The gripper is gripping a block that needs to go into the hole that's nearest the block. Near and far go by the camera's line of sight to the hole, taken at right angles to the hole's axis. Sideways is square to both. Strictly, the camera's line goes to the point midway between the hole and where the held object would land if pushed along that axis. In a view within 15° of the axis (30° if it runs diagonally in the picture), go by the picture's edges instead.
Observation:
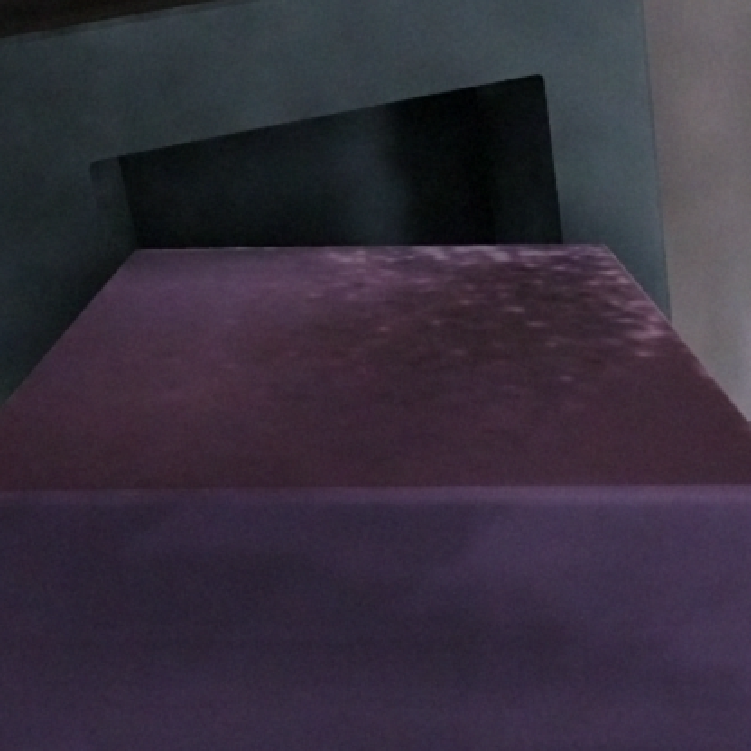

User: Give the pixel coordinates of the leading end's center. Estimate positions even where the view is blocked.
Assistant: [372, 463]

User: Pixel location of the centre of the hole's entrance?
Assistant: [360, 330]

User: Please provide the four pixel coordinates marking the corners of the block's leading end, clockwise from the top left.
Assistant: [132, 246], [606, 241], [591, 661], [161, 663]

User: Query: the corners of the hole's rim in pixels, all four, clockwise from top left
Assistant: [86, 161], [543, 72], [590, 473], [186, 575]

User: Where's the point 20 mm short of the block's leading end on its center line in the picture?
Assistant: [370, 574]

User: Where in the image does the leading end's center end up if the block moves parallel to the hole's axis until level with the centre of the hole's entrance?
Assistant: [359, 426]

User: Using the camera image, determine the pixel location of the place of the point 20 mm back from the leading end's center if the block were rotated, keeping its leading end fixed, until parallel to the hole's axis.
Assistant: [413, 576]

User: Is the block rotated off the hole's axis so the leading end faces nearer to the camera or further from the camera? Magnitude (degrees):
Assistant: 5° further

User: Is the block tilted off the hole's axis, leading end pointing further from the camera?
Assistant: yes

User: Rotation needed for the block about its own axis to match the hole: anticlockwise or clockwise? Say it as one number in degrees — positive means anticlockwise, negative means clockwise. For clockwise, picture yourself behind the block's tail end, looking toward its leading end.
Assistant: 8

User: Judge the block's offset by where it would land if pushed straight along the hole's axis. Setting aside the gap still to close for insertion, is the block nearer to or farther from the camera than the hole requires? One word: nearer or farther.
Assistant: farther

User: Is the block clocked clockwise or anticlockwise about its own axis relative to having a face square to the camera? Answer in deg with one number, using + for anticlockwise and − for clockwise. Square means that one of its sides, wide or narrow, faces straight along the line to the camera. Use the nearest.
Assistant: 2

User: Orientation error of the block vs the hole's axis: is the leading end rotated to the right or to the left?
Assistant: right

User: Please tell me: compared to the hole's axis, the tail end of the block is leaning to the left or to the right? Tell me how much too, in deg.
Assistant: 10° left

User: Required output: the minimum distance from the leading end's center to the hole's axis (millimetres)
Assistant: 12

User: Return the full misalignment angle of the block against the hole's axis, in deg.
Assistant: 11
